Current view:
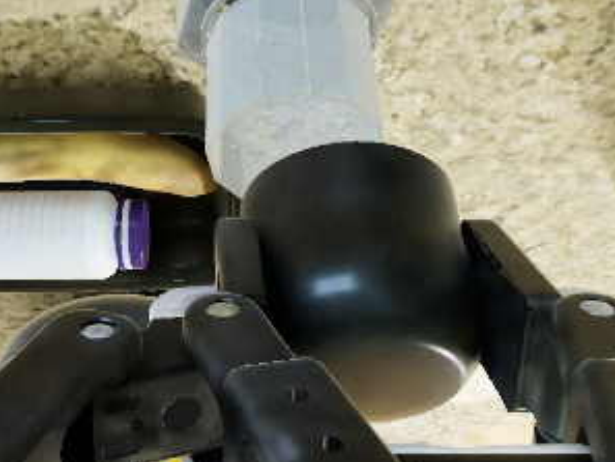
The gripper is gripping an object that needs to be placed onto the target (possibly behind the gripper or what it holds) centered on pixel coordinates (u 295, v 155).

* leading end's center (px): (345, 211)
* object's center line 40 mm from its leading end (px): (362, 380)
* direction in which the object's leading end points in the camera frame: [0.04, -0.79, 0.61]
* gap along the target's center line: 13 mm
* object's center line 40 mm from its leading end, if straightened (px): (364, 381)
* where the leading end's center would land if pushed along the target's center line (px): (340, 166)

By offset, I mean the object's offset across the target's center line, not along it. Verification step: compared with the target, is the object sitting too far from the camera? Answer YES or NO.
YES

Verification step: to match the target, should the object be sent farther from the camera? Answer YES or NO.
NO

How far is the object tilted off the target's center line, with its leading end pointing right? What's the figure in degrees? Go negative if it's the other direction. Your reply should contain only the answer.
0.6

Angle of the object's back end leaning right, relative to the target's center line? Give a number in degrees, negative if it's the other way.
-0.6
